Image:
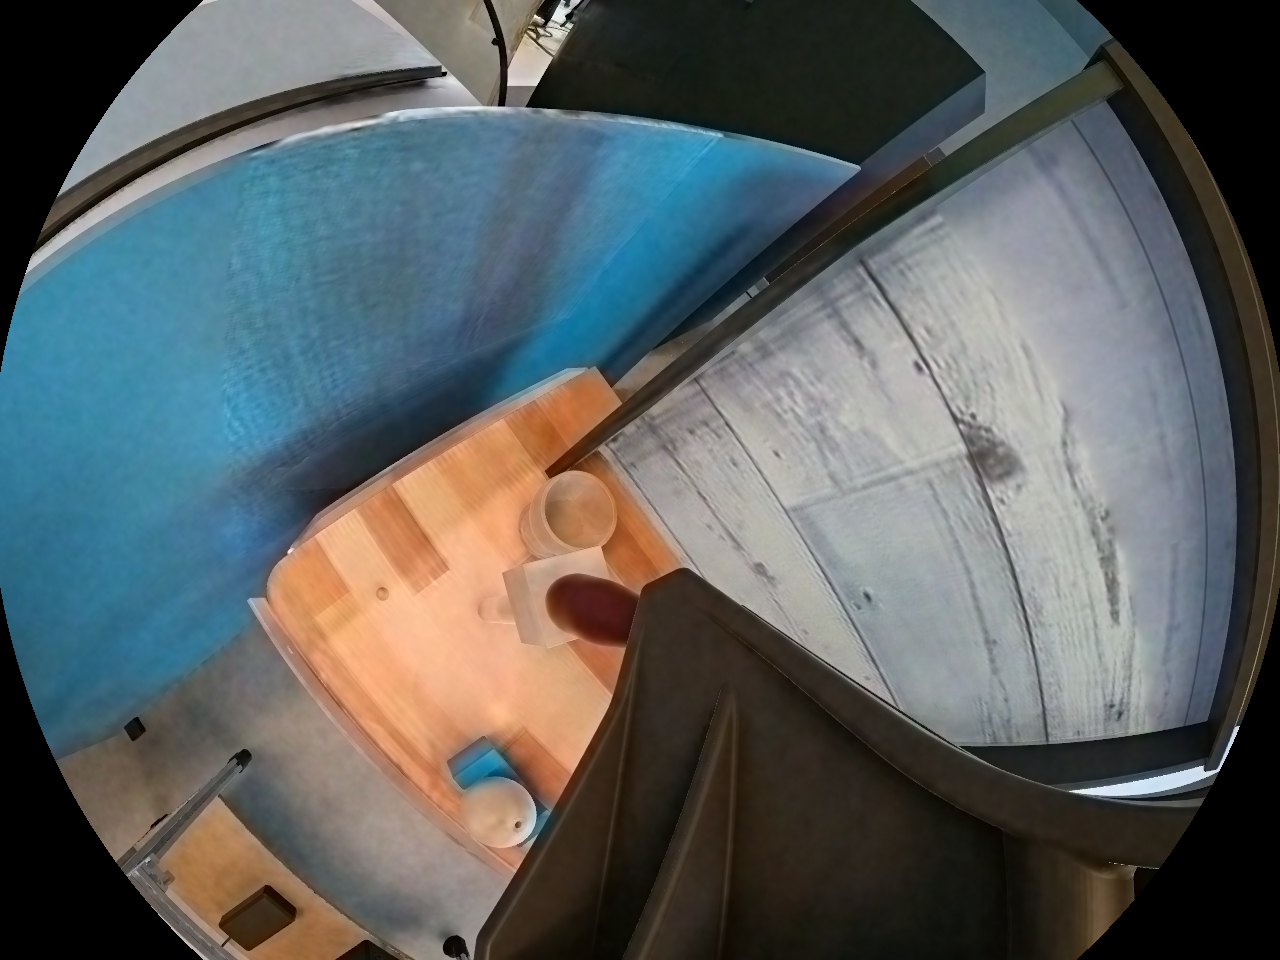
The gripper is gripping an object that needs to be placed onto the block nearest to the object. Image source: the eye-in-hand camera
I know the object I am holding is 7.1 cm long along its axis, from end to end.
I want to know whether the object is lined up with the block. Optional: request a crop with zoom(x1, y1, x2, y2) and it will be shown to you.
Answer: zoom(470, 510, 670, 710)
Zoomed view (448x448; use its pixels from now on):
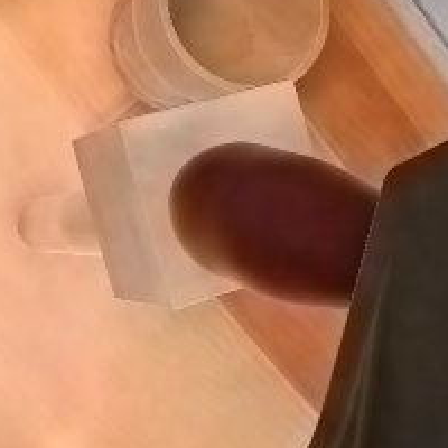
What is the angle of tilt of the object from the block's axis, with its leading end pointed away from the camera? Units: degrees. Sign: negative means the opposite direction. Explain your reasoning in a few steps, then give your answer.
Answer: Leading end at (217, 202)
30 mm back along its center line: (334, 242)
If it were straight, that would be at (314, 191)
The difference has a component of 14.6 px away from the camera
At about 7.9 px/mm, that's 14.6 / 7.9 = 1.8 mm
Its back end leans asin(1.8 / 30) = 3° that way, so its leading end points toward the camera
Final answer: -3
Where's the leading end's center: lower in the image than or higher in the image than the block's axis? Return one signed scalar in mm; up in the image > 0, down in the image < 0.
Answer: -1.5
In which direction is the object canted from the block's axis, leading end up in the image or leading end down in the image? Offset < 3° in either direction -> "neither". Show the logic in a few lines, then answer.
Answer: Leading end at (217, 202)
30 mm back along its center line: (334, 242)
If it were straight, that would be at (314, 191)
The difference has a component of 53.0 px down in the image
At about 8.78 px/mm, that's 53.0 / 8.78 = 6.0 mm
Its back end leans asin(6.0 / 30) = 12° that way, so its leading end points up in the image
Final answer: up
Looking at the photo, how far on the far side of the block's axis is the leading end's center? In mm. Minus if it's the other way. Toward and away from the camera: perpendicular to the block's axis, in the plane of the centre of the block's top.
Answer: -4.4
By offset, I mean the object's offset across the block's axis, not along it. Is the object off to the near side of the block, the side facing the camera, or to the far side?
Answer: near
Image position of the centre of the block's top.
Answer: (235, 190)
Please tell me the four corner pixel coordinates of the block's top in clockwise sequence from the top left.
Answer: (117, 119), (294, 76), (344, 252), (172, 311)
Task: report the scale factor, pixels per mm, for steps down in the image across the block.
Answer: 6.9
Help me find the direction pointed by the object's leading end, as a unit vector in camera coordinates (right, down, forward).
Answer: [-0.58, 0.08, 0.81]
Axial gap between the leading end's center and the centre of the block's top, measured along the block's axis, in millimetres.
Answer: 3.7 mm
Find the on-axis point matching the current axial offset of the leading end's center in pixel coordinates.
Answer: (245, 188)
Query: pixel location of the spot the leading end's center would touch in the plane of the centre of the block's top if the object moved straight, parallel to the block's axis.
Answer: (208, 203)
